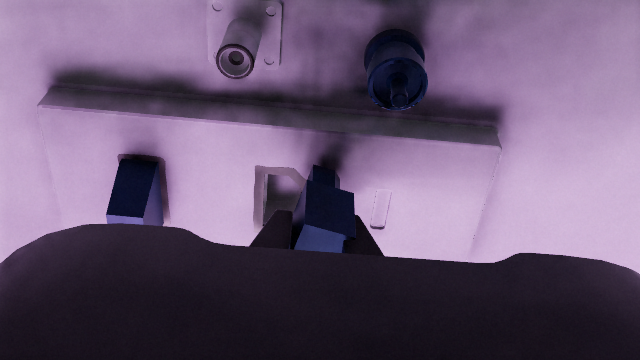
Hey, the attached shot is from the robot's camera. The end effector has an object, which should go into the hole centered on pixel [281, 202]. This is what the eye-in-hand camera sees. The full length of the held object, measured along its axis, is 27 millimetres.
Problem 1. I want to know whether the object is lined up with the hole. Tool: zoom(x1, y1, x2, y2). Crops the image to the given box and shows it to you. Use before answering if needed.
zoom(160, 90, 380, 310)
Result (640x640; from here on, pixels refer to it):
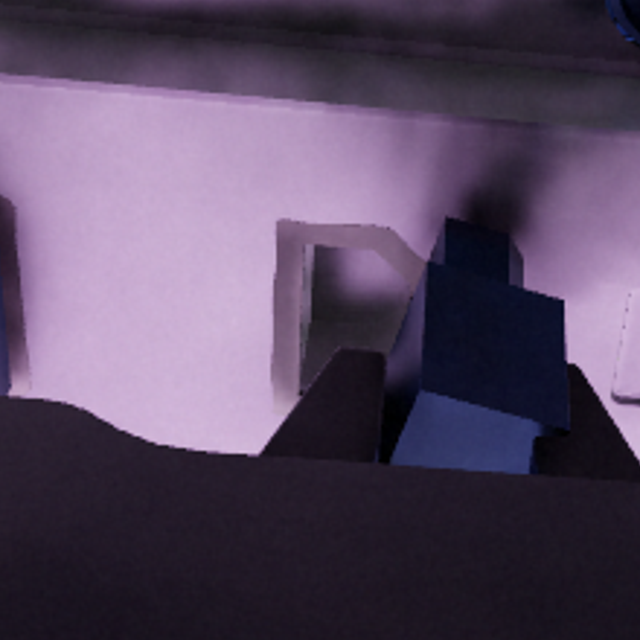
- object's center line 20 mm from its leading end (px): (453, 447)
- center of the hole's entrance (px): (353, 327)
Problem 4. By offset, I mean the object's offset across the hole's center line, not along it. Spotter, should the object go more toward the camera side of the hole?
No
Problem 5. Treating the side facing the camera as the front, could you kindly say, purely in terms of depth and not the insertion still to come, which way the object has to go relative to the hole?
Toward the back
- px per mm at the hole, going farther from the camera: 8.3
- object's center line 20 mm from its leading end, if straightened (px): (449, 449)
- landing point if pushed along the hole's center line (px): (459, 284)
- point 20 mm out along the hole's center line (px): (333, 476)
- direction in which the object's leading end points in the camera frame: [0.02, -0.59, 0.81]
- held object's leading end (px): (458, 298)
